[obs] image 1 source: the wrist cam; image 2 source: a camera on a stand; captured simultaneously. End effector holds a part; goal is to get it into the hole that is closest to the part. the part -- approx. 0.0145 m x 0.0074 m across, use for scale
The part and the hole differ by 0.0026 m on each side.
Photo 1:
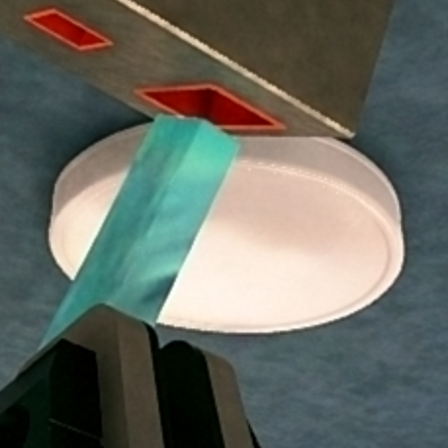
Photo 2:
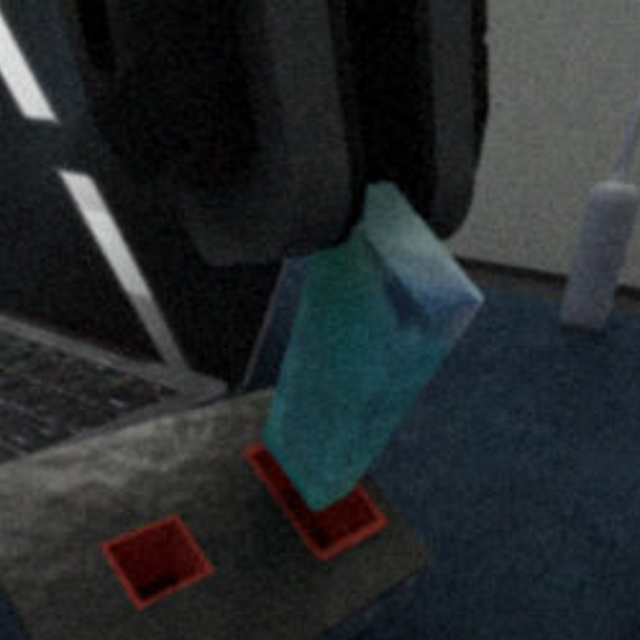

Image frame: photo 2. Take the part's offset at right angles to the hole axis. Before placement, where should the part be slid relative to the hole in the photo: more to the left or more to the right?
It should be slid more to the right.
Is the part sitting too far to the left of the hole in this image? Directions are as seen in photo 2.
Yes
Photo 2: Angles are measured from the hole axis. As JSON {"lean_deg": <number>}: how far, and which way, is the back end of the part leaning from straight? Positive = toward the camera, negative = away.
{"lean_deg": 6}
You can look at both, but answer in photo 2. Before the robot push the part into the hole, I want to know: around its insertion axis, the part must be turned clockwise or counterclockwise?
Clockwise
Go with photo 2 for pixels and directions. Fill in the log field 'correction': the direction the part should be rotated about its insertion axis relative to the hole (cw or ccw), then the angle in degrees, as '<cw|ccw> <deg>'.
cw 3
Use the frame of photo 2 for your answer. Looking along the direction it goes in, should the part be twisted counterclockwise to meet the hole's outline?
No.
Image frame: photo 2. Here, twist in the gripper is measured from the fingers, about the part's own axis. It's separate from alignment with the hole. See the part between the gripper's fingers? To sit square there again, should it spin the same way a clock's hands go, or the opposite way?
It should spin the same way as a clock's hands, by 6°.
